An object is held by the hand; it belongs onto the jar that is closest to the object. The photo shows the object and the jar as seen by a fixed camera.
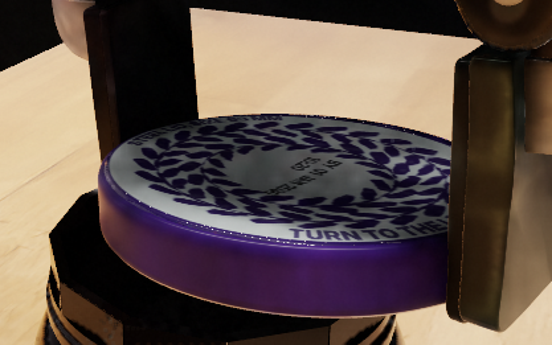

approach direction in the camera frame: [0.03, 0.94, 0.33]
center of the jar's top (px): (218, 233)
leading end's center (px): (295, 220)
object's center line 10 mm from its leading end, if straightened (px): (297, 166)

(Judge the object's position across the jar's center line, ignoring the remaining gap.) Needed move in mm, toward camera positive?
-2.7 mm

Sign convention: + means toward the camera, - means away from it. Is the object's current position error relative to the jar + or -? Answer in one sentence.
The error is +.
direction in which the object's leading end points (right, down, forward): [0.02, 0.97, 0.22]
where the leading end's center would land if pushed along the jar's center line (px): (294, 245)
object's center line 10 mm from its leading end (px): (297, 164)

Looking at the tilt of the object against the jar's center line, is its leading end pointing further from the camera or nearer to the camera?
nearer

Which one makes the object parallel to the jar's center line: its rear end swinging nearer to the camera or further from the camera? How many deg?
6° nearer
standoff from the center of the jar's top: 4.8 mm
